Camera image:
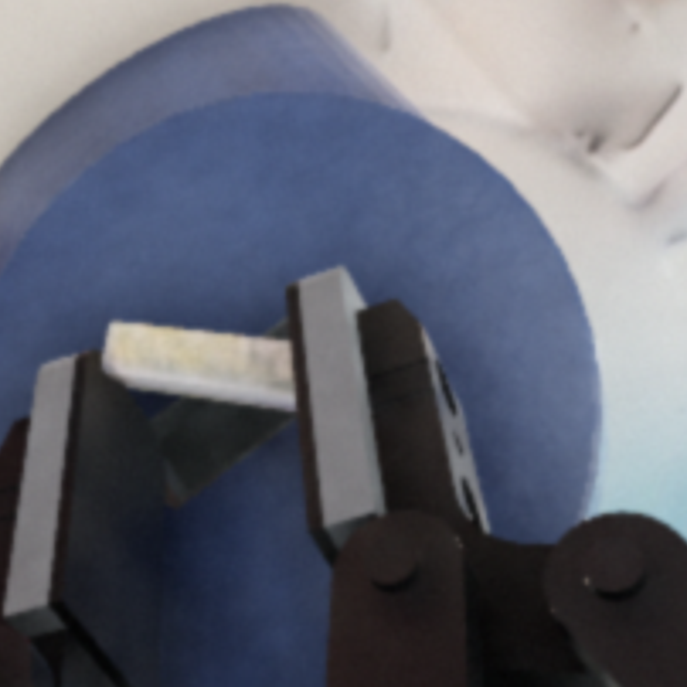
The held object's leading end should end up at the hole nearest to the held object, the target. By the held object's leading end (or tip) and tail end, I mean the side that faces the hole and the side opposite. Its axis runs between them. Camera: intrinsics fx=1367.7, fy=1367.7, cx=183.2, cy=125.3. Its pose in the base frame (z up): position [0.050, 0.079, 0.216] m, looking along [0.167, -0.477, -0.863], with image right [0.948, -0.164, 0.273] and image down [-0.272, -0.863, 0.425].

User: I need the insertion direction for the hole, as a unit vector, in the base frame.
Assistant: [0.36, -0.79, -0.49]

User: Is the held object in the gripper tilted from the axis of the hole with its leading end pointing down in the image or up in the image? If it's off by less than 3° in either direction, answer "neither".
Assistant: neither

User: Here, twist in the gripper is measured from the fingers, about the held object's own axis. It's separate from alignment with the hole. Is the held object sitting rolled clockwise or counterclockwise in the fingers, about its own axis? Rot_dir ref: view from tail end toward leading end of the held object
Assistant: clockwise

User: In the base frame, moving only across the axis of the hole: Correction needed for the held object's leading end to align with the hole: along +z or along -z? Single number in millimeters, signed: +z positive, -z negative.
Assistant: 0

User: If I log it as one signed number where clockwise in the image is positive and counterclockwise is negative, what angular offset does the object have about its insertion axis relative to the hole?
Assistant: 44°

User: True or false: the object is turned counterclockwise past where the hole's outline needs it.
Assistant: False

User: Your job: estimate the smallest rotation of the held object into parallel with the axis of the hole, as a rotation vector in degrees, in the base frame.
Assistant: [0, 0, 0]

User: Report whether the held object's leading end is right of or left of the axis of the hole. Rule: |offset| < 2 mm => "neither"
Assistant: neither

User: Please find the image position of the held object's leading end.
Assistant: (226, 377)

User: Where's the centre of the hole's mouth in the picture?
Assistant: (252, 396)

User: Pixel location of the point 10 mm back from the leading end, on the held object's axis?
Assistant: (199, 359)

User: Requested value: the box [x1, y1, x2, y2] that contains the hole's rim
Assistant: [138, 293, 370, 501]

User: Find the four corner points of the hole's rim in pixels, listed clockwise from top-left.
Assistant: (138, 433), (323, 293), (370, 357), (179, 501)

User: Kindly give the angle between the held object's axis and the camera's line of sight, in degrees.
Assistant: 22°

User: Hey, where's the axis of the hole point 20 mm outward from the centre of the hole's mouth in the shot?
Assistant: (202, 361)

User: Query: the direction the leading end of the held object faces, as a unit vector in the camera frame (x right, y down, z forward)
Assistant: [0.34, 0.38, 0.86]

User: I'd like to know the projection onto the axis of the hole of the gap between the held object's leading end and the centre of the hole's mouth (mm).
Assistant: 11 mm

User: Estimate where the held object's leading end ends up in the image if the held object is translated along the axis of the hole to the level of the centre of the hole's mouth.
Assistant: (252, 395)

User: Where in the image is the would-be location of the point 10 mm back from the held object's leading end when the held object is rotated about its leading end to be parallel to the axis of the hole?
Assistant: (199, 359)

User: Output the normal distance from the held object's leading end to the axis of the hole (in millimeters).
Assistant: 0 mm
